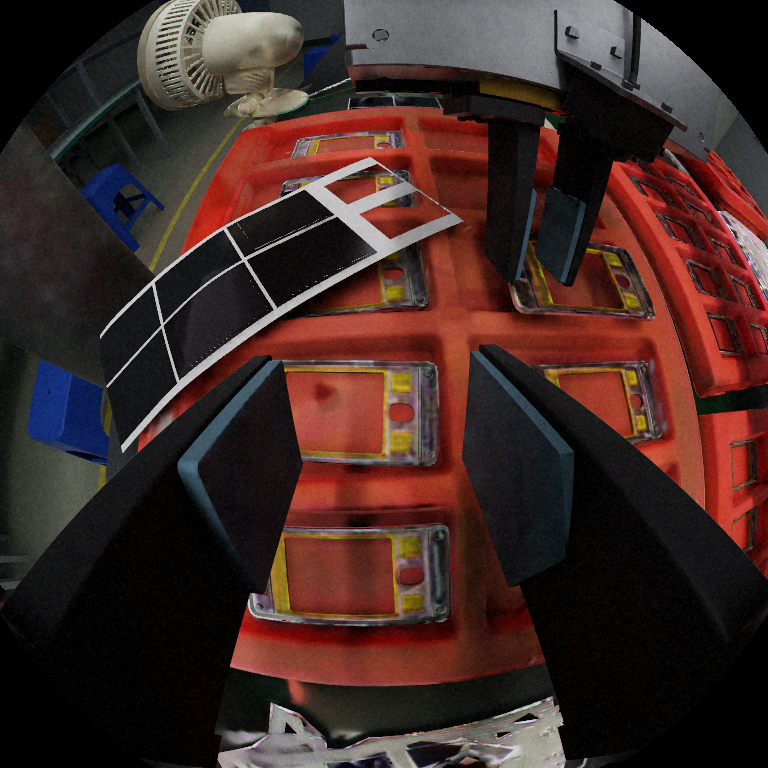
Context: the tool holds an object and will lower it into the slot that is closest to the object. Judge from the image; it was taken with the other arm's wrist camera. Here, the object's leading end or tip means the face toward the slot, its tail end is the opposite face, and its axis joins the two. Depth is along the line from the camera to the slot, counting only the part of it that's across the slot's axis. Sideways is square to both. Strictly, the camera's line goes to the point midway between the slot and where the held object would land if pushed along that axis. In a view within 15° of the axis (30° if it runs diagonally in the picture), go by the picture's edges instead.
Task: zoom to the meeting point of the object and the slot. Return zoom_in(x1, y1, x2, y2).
zoom_in(360, 140, 710, 490)
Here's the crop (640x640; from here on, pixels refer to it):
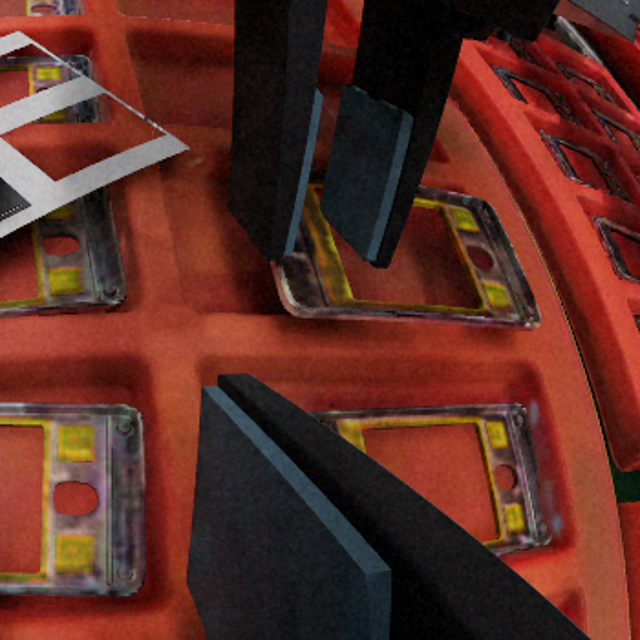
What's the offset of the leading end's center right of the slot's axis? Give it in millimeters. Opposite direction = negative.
15
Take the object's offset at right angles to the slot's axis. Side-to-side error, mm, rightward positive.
15 mm
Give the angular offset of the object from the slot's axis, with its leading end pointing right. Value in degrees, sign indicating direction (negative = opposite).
0
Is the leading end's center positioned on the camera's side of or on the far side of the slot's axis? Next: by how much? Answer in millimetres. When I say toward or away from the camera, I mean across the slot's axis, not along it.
Camera's side, 10 mm
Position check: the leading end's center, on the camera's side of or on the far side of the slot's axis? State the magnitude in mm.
Camera's side, 10 mm
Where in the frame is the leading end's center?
(405,251)
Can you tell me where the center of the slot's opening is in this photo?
(359,232)
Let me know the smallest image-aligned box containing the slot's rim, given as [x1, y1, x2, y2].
[154, 146, 524, 329]
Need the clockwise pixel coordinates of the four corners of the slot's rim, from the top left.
(154,146), (460,183), (524,329), (191,317)
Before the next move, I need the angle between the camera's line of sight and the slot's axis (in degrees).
49°
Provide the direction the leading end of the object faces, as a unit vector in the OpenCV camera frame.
[0.01, 0.29, 0.96]
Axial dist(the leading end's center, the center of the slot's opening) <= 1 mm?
No
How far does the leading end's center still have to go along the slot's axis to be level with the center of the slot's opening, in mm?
15 mm
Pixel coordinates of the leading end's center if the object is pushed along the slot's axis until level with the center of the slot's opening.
(383,278)
